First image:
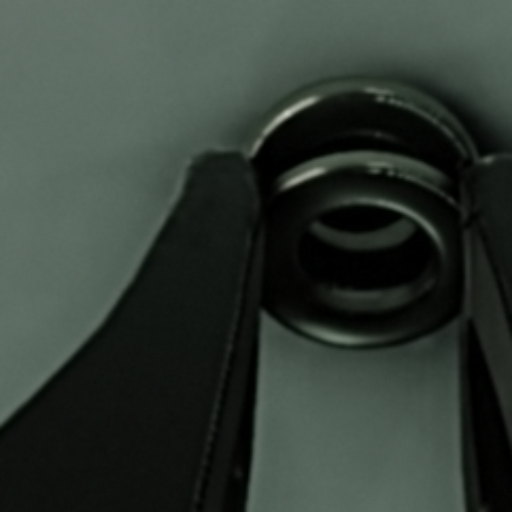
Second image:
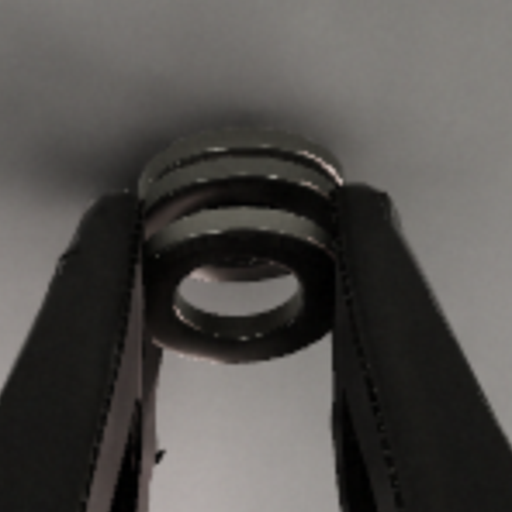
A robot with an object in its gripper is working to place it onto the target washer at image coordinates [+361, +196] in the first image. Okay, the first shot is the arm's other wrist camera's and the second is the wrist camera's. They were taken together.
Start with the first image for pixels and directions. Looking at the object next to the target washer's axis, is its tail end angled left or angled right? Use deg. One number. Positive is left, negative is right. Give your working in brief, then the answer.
Leading end at (363, 246)
10 mm back along its center line: (363, 333)
If it were straight, that would be at (364, 321)
The difference has a component of 1.0 px left
At about 13.26 px/mm, that's 1.0 / 13.26 = 0.1 mm
Its tail end leans asin(0.1 / 10) = 1° that way, so its leading end points right
Final answer: 1

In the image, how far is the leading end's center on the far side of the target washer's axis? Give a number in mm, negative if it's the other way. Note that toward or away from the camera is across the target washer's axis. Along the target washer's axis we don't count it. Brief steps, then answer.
The first image: leading end at (363, 246), target washer at (361, 196)
The second image: leading end at (238, 277), target washer at (240, 235)
Let g be the gap along the axis, d the offset away from the first image's camera, and s the offset to the right in the first image
s ≈ 0.2 mm
In the first image it looks 4.0 mm out along the axis: 0.54 g + 0.84 d = 4.0
In the second image it looks 3.2 mm out along the axis: 0.9 g - 0.43 d + 0.02 s = 3.2
Solving: g = 4.5 mm, d = 1.9 mm
Final answer: 1.9

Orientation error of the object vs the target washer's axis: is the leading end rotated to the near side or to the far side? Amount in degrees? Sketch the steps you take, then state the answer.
If it were straight, the object would be seen about 34° from end-on
It's seen about 41° from end-on
Its tail end leans 41 - 34 = 7° to the far side, so its leading end points to the near side
Final answer: near side, 7 degrees
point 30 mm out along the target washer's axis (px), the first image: (362, 433)
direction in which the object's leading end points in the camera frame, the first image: [-0.01, -0.64, 0.77]
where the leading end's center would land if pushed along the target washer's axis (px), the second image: (237, 224)
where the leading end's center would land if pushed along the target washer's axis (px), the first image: (363, 216)
